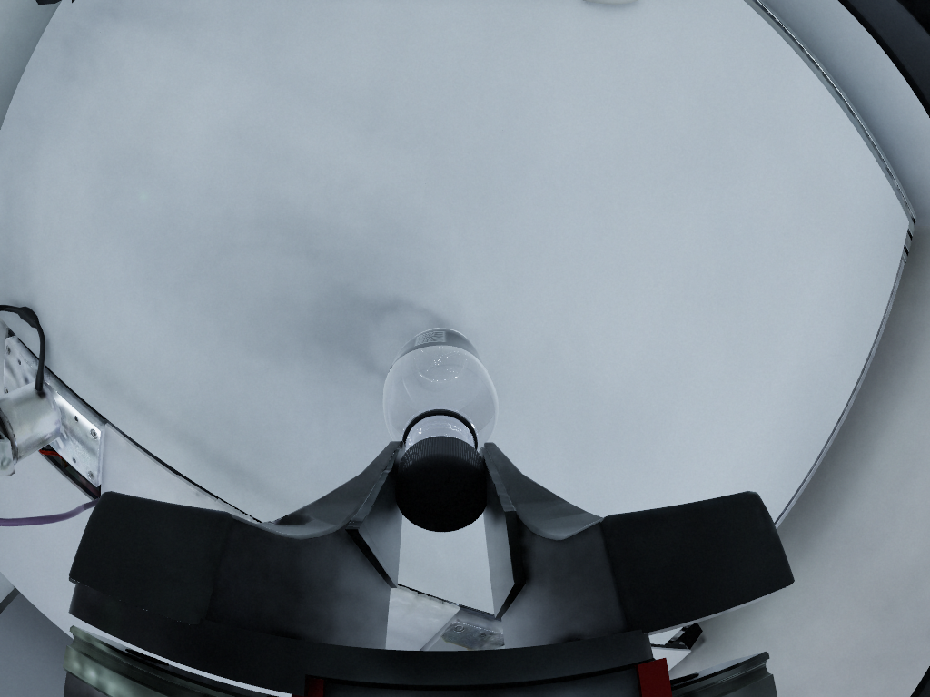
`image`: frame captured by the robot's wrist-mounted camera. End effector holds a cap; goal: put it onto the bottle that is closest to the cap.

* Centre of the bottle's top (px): [440, 462]
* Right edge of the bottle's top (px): [473, 461]
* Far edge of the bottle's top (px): [440, 490]
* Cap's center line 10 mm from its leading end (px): [441, 490]
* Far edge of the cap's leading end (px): [442, 510]
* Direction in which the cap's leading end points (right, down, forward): [-0.04, -0.23, 0.97]
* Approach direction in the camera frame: [-0.06, -0.23, 0.97]
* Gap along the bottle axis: 14.4 mm
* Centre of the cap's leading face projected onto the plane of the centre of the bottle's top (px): [441, 455]
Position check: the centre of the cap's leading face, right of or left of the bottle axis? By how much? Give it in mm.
0.6 mm right
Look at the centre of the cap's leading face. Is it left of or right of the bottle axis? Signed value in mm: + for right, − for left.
0.6
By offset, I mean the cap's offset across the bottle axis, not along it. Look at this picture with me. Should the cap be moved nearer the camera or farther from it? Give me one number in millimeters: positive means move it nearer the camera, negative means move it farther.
-3.2 mm
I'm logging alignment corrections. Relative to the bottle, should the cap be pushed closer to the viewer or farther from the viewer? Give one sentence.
It should be pushed farther from the viewer.
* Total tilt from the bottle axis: 1 degree
